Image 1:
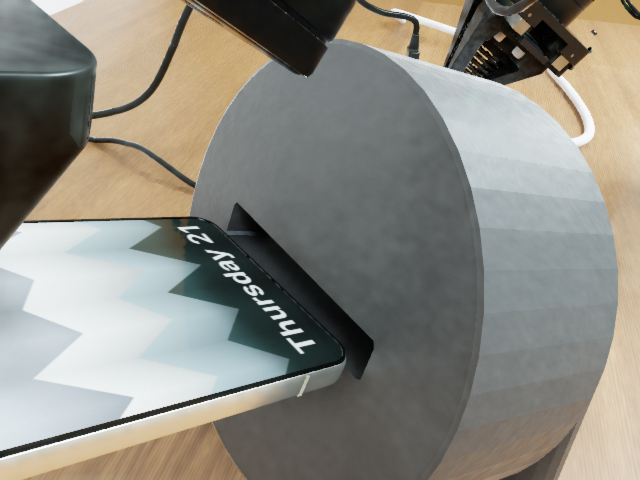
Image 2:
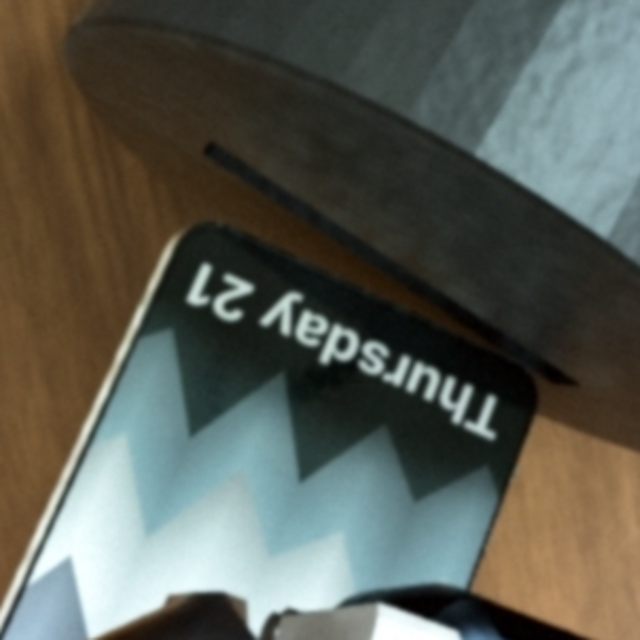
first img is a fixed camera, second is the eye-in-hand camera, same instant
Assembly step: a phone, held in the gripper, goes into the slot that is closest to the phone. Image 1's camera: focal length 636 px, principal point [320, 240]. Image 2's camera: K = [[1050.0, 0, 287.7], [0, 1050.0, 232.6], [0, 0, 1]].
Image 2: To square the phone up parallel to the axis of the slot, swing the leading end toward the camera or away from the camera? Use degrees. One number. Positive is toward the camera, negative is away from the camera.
-2

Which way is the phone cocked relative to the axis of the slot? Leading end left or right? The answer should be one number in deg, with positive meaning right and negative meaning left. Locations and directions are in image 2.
-8

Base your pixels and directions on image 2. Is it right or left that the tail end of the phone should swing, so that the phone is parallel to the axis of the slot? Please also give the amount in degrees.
left, 8°

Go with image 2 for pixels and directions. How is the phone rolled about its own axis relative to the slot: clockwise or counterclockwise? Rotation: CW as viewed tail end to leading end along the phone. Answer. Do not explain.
clockwise

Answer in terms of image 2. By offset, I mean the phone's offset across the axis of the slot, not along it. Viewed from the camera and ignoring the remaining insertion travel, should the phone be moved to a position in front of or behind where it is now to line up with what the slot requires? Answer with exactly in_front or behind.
in_front
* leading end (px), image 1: [272, 289]
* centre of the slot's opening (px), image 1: [289, 279]
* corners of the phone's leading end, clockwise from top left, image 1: [214, 219], [352, 350], [342, 373], [208, 240]
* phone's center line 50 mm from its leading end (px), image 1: [105, 311]
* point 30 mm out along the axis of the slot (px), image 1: [193, 281]
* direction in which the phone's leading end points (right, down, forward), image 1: [0.70, -0.05, 0.71]
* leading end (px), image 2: [372, 293]
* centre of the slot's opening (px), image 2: [391, 268]
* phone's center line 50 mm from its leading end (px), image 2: [259, 567]
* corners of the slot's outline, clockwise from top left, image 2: [210, 140], [584, 386], [553, 384], [201, 153]
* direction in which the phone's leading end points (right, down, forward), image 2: [0.39, -0.90, 0.19]
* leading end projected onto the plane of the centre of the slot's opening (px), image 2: [386, 270]
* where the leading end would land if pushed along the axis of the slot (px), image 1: [285, 288]

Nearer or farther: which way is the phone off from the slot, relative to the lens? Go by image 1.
Farther

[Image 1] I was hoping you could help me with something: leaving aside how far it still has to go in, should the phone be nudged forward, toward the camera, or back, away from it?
forward
